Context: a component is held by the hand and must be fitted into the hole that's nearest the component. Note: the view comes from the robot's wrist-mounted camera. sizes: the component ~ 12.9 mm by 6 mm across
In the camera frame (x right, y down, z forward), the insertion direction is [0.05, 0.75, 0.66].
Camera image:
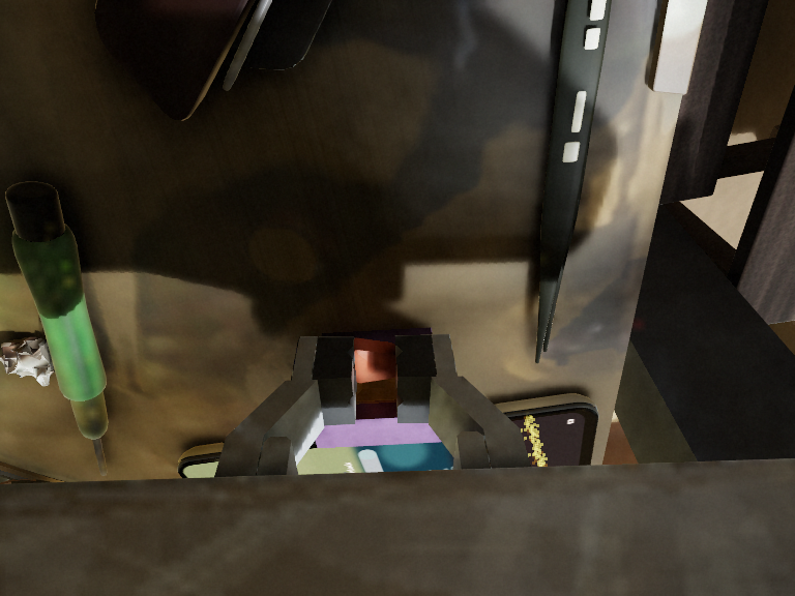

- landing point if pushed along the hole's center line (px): (376, 379)
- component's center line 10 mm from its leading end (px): (373, 351)

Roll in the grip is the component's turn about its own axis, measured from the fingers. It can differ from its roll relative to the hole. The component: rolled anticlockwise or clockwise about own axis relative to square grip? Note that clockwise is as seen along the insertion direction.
anticlockwise
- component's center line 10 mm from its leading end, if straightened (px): (373, 351)
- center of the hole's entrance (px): (383, 384)
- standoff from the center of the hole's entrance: 2.3 mm
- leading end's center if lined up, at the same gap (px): (382, 379)

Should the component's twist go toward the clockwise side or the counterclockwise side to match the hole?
clockwise

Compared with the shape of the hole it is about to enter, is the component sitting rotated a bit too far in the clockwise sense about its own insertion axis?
No

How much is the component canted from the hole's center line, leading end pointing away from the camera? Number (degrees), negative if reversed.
-1

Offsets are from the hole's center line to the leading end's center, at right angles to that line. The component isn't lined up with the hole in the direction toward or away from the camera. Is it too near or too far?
Too far

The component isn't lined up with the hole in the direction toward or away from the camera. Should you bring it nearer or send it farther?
Nearer
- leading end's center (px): (376, 374)
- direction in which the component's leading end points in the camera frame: [0.06, 0.75, 0.65]
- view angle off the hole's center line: 39 deg
